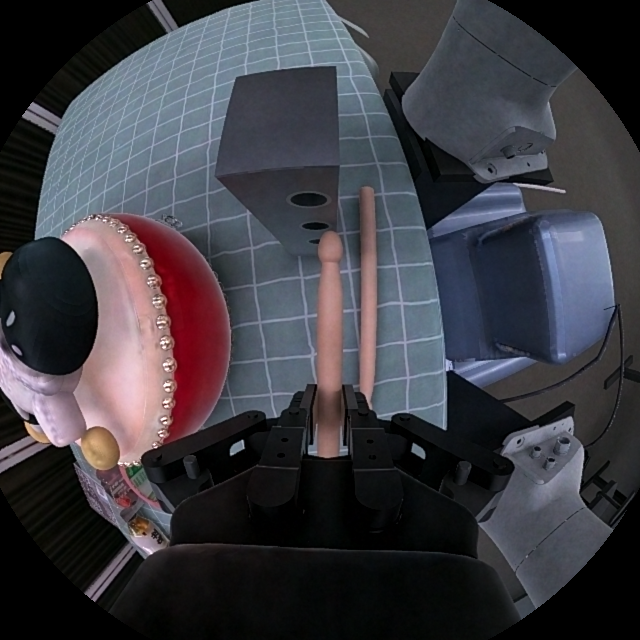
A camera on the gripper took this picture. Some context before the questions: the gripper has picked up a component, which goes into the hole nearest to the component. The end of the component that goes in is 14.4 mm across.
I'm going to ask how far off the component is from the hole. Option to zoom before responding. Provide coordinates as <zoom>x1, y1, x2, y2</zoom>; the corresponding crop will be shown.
<zoom>270, 180, 410, 320</zoom>
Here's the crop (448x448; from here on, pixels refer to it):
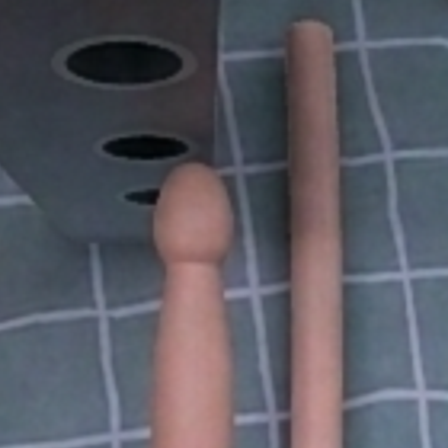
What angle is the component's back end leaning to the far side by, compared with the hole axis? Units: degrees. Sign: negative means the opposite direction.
2
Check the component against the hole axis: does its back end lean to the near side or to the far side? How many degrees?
far side, 2 degrees
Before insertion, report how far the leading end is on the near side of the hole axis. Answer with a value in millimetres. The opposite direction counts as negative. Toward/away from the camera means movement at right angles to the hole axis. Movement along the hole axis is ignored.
2.3
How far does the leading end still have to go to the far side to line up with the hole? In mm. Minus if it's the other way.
2.3
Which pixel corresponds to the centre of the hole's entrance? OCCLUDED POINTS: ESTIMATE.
(145, 148)
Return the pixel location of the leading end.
(193, 164)
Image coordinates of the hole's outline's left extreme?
(102, 148)
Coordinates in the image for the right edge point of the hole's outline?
(188, 148)
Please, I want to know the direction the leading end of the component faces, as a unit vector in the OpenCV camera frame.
[0.00, -0.99, -0.12]
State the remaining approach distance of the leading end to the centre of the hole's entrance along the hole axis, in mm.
3.6 mm
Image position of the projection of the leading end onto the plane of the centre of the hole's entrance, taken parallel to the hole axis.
(193, 144)
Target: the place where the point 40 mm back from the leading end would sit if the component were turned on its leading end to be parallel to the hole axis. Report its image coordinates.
(192, 386)
